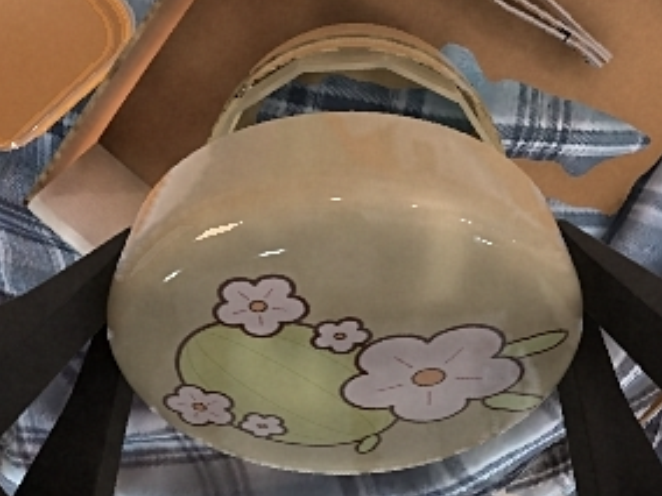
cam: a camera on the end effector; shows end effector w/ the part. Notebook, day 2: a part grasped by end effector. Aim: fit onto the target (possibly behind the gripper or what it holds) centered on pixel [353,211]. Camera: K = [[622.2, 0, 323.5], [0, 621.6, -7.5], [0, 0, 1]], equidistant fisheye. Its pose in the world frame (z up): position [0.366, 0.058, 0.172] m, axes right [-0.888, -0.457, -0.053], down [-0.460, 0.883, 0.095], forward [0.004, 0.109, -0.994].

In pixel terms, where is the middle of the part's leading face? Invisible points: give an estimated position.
(344, 294)
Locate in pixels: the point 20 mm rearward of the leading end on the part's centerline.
(345, 388)
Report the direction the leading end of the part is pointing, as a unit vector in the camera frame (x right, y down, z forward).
[0.02, -0.35, 0.94]
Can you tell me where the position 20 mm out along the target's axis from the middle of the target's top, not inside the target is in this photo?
(352, 256)
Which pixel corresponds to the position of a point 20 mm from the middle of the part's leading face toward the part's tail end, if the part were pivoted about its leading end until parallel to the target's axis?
(341, 366)
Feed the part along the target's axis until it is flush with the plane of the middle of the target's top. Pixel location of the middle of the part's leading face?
(348, 214)
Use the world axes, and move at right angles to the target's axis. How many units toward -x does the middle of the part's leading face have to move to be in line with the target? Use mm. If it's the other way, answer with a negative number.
+0.7
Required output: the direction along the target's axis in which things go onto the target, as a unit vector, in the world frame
[0.00, 0.00, -1.00]
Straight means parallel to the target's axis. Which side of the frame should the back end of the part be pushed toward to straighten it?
Left
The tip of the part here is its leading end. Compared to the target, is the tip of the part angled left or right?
Left.
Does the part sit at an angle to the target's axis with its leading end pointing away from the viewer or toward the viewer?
toward
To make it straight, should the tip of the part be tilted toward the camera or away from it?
The tip should be tilted 14.7° away from the camera.
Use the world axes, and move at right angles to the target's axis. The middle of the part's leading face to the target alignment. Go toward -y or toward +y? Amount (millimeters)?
-y, 1.2 mm
